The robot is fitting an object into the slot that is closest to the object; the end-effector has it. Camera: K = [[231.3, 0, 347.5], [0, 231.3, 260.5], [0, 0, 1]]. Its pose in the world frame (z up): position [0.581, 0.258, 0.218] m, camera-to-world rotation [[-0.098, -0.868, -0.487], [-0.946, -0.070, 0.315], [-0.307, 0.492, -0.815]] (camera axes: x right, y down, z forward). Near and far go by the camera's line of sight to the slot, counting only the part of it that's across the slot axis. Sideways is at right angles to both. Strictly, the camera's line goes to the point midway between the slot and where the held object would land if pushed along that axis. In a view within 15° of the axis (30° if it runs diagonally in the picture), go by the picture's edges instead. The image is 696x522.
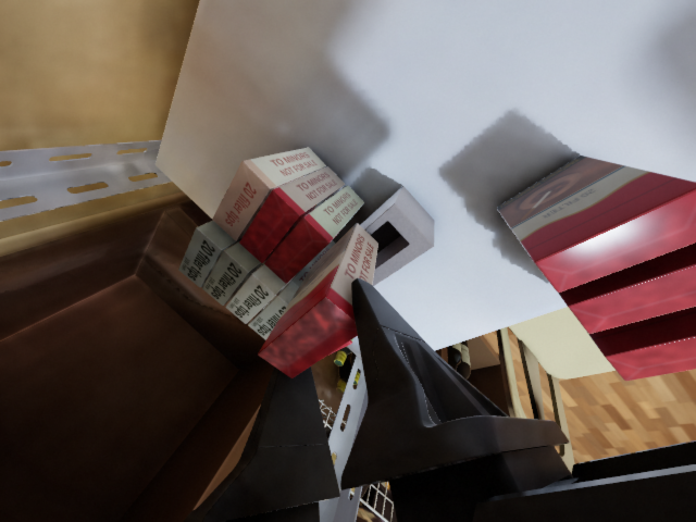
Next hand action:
Swing the object's tail end 6° to the left and 6° away from the viewer, pivoting on its leading end. Move the object 18 mm to the right and 10 mm toward the viewer. Then push it straight in.

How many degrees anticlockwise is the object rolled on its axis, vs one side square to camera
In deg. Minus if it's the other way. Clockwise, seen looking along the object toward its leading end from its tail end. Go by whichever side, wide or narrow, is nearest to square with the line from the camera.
-22

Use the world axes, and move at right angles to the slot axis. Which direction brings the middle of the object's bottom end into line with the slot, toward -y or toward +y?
-y

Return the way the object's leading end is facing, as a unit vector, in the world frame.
[-0.03, 0.14, -0.99]

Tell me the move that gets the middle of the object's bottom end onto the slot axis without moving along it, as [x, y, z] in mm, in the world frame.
[-0.5, -20.7, 0.0]

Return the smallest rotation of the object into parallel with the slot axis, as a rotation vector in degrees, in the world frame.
[-8, -2, 0]
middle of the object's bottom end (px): [343, 255]
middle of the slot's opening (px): [371, 254]
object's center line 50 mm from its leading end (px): [327, 294]
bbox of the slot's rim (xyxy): [337, 220, 410, 281]
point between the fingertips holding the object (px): [324, 314]
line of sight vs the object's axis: 29°
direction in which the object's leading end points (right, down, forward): [0.17, -0.47, 0.86]
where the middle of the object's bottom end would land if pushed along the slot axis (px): [345, 252]
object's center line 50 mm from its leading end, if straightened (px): [316, 295]
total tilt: 8°
